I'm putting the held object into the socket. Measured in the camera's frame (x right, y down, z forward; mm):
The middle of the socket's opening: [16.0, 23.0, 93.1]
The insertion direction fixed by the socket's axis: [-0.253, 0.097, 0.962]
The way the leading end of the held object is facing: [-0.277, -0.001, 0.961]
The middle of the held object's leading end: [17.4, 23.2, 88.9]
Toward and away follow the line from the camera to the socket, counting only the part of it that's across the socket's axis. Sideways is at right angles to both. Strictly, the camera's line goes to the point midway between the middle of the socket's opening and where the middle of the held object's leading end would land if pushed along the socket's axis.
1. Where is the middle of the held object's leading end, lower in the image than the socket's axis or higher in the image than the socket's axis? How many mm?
0.4 mm lower
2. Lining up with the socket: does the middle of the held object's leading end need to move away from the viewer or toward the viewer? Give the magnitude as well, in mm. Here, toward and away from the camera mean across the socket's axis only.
0.5 mm toward
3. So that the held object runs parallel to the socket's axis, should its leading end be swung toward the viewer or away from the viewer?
Away
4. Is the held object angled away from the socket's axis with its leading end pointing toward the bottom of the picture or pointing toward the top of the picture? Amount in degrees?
5° up
